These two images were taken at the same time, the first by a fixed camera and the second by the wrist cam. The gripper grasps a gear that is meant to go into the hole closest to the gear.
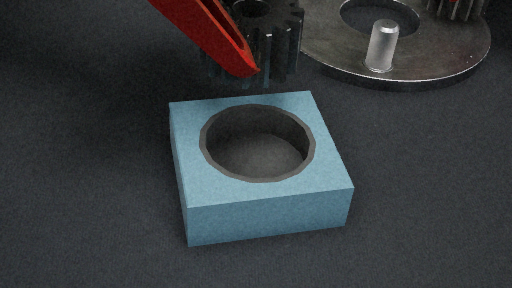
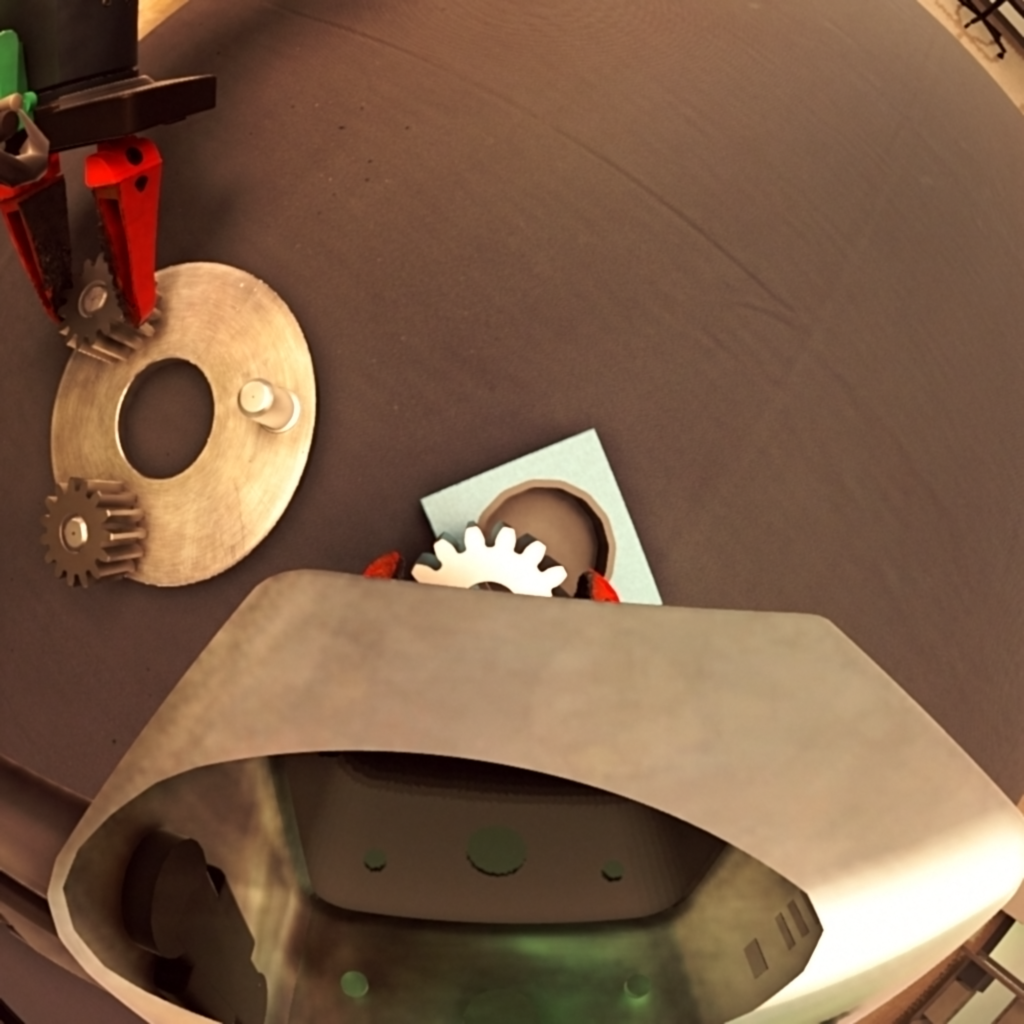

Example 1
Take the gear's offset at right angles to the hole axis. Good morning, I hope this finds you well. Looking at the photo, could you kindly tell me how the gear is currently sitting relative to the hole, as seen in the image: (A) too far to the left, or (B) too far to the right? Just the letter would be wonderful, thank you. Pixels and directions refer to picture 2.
A
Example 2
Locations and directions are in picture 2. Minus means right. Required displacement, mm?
-21.4 mm
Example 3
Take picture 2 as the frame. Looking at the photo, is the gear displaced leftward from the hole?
Yes
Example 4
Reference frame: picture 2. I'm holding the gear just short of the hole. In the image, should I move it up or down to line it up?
up
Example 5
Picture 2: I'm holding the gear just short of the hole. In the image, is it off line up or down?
down
